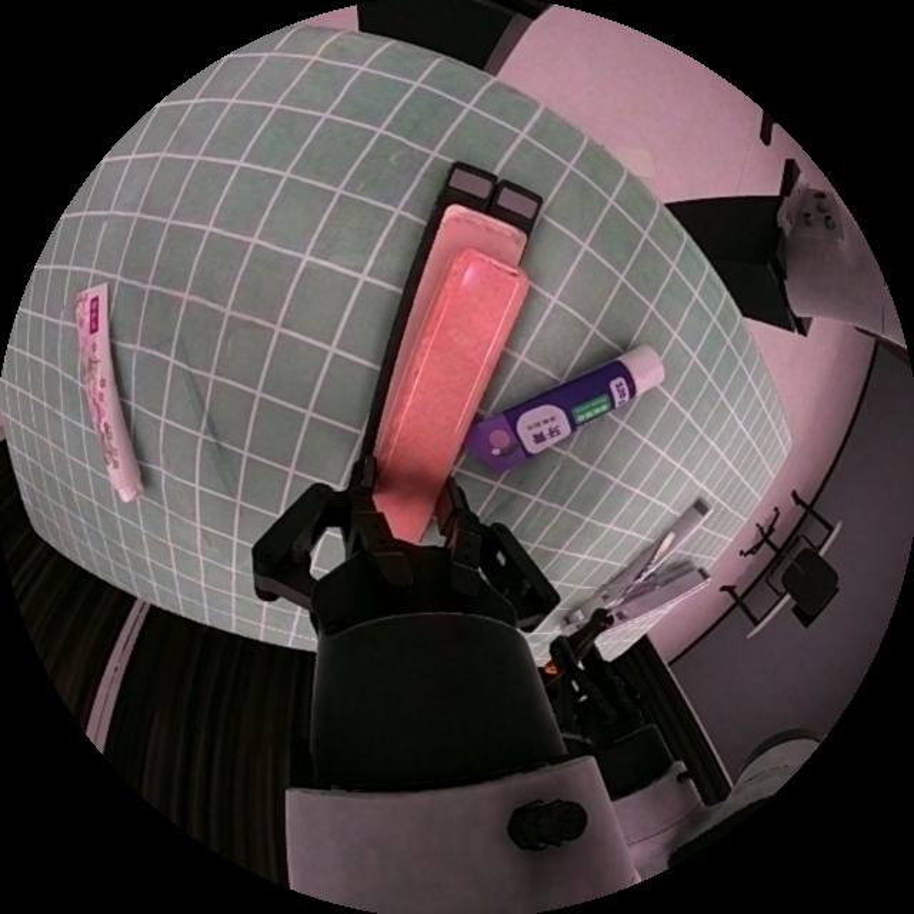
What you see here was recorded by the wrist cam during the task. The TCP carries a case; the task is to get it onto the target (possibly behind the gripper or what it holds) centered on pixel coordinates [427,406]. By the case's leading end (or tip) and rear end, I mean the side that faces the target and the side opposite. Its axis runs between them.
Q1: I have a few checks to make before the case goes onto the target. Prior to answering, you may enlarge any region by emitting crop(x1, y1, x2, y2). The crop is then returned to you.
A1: crop(210, 90, 730, 610)
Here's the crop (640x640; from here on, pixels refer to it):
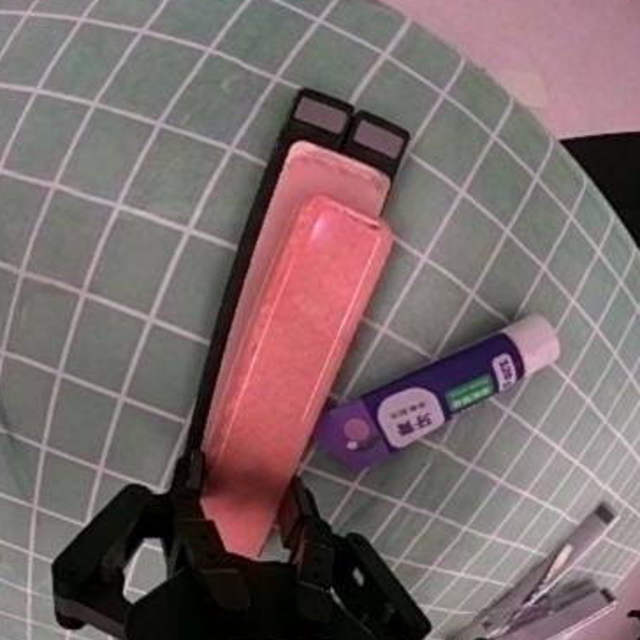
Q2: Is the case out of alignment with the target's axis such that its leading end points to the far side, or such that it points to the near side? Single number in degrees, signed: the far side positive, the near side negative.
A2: 2
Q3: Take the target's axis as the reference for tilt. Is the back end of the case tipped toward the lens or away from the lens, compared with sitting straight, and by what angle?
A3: Toward the lens, 2°
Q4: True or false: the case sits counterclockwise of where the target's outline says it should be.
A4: False.
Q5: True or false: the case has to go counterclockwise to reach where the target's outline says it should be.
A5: True.
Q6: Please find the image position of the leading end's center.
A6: [270, 397]
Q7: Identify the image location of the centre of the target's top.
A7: [267, 389]
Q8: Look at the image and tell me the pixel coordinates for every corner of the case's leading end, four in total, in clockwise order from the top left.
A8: [302, 188], [391, 229], [252, 554], [179, 538]
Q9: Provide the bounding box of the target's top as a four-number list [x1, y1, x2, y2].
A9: [189, 207, 362, 526]
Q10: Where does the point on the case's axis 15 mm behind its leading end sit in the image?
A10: [274, 408]
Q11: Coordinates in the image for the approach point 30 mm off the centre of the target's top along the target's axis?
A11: [274, 413]
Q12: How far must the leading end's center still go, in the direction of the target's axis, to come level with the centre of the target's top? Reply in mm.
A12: 5 mm
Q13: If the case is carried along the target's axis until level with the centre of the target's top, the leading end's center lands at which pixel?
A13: [269, 393]
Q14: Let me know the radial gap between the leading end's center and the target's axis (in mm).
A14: 3 mm
